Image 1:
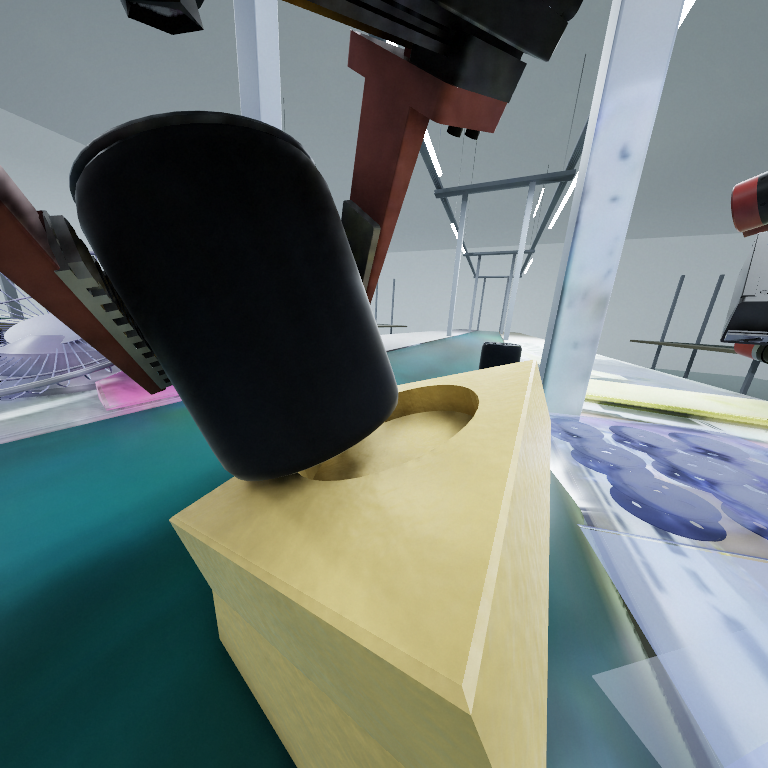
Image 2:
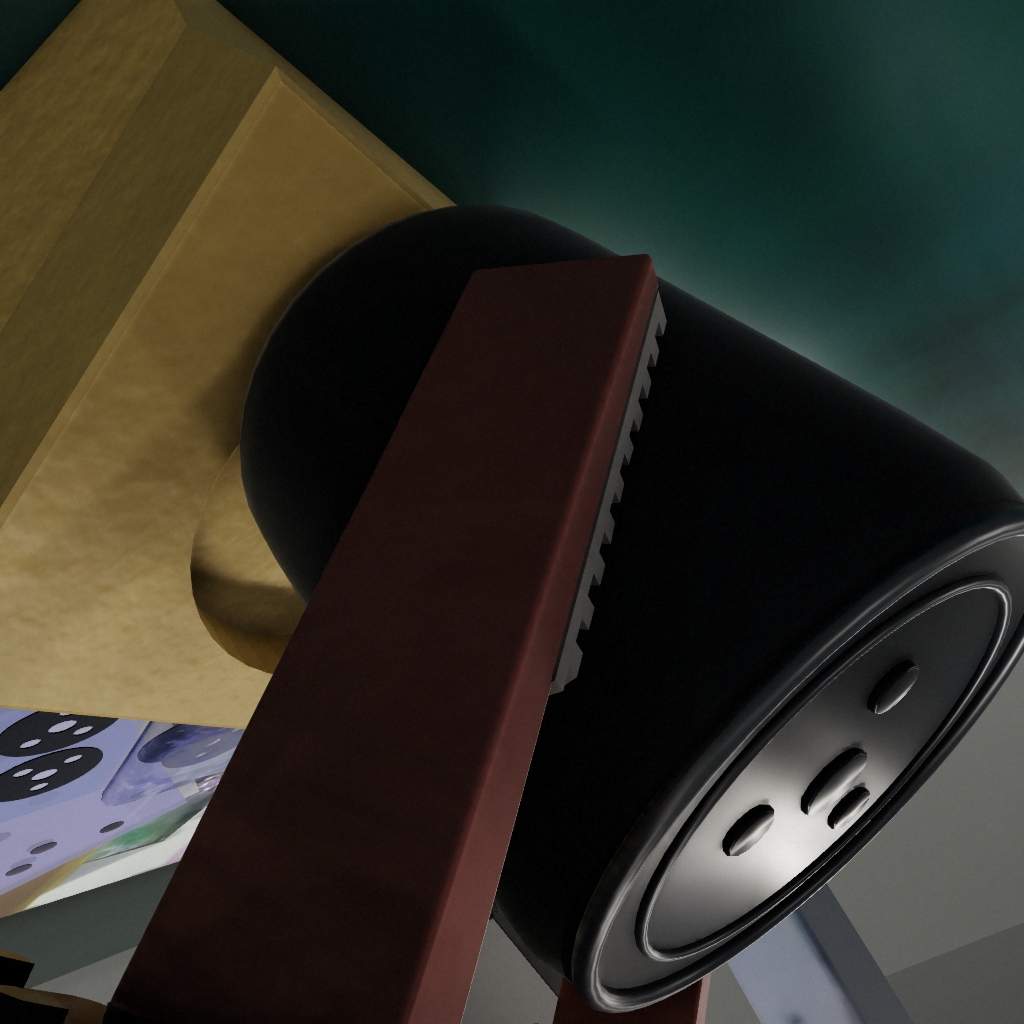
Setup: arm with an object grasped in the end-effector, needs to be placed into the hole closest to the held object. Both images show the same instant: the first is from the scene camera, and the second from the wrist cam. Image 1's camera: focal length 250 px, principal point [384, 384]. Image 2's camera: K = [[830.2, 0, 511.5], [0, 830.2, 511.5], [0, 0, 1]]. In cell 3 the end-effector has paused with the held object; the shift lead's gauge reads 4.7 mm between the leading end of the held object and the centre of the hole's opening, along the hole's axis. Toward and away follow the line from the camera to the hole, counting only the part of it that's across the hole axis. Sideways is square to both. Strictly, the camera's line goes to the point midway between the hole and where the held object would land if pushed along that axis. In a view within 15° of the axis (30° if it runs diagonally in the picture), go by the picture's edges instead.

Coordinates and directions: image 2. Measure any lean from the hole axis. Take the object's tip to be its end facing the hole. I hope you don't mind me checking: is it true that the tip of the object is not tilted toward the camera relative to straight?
Yes
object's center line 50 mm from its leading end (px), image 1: [266, 305]
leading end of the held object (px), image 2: [436, 407]
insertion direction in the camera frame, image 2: [-0.60, -0.52, 0.61]
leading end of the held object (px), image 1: [321, 426]
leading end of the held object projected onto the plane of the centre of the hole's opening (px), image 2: [421, 395]
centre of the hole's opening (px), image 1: [384, 420]
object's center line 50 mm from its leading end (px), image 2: [626, 586]
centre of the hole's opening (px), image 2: [384, 524]
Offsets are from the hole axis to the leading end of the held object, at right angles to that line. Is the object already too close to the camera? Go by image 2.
Yes
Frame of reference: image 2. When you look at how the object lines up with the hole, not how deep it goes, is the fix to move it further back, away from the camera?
Yes
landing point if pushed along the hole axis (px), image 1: [325, 436]
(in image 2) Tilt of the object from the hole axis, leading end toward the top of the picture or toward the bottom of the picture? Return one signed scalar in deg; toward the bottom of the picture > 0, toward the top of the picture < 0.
-3
